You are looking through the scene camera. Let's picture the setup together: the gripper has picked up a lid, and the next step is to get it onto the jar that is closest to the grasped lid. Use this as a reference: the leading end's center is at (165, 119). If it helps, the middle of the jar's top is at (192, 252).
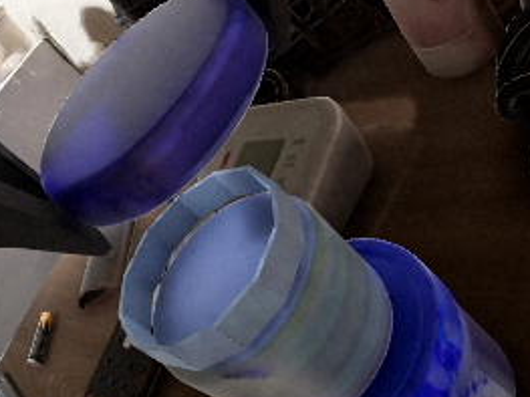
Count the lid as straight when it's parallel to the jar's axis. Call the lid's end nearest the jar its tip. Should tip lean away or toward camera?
toward
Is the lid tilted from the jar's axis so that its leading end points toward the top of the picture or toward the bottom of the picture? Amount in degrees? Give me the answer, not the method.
up, 1°
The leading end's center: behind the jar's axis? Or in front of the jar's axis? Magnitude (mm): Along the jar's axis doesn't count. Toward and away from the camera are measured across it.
in front, 1 mm
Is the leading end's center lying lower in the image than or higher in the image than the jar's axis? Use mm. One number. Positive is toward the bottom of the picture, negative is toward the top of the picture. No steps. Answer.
-19
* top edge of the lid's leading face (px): (250, 26)
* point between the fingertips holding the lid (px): (184, 138)
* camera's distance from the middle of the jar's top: 14.7 cm
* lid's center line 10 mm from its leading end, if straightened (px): (134, 88)
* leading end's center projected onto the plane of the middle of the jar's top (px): (244, 194)
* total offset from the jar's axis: 19 mm
